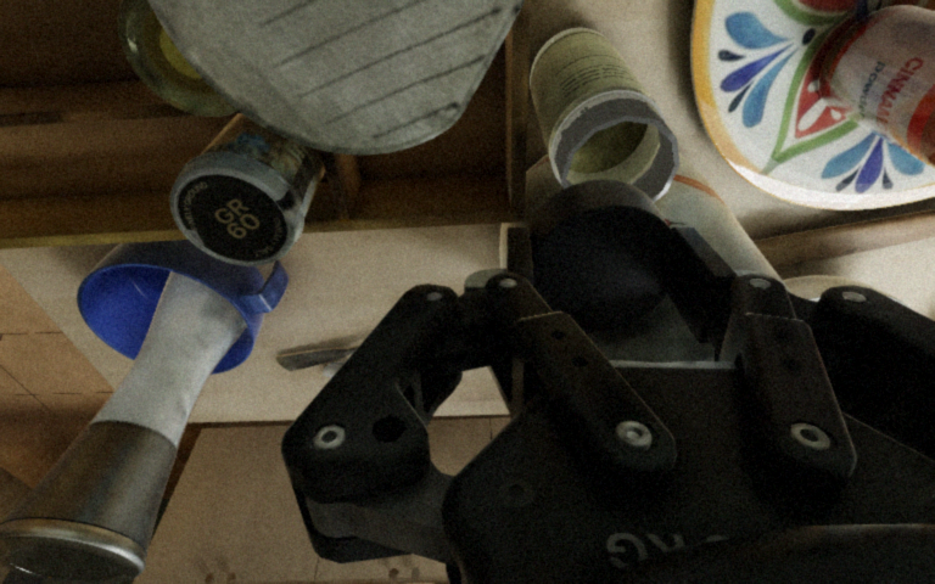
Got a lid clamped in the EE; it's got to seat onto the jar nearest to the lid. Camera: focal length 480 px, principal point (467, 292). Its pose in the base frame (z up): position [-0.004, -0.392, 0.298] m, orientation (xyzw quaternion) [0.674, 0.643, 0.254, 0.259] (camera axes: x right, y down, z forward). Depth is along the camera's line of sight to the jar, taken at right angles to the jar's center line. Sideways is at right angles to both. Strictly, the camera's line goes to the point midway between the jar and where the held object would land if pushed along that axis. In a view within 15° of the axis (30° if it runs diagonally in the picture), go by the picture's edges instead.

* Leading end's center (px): (590, 245)
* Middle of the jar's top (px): (620, 173)
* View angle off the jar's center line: 33.3 degrees
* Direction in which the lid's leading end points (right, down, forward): [0.01, -0.57, 0.82]
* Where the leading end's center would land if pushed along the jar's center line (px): (576, 204)
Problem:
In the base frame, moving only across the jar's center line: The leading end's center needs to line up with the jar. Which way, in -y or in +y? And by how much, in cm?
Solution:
+y, 1.50 cm
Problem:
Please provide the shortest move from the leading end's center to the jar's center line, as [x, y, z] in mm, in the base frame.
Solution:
[-13.0, 15.0, 0.0]
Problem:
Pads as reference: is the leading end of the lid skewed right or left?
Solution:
Left
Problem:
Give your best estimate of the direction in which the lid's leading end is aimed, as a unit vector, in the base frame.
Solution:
[0.13, 0.02, -0.99]
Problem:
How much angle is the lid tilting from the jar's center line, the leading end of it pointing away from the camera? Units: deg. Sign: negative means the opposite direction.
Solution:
7.3
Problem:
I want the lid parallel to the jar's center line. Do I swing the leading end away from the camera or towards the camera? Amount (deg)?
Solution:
Towards, 7.3 degrees
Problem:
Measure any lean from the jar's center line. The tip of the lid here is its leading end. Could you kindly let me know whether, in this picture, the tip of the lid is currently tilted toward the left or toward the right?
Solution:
The tip is tilted toward the left.
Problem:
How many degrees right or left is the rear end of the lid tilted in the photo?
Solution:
2.5° right.
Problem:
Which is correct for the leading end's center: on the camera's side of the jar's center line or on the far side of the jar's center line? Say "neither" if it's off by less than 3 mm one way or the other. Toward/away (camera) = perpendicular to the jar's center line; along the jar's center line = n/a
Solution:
Far side
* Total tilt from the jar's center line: 7.7 degrees
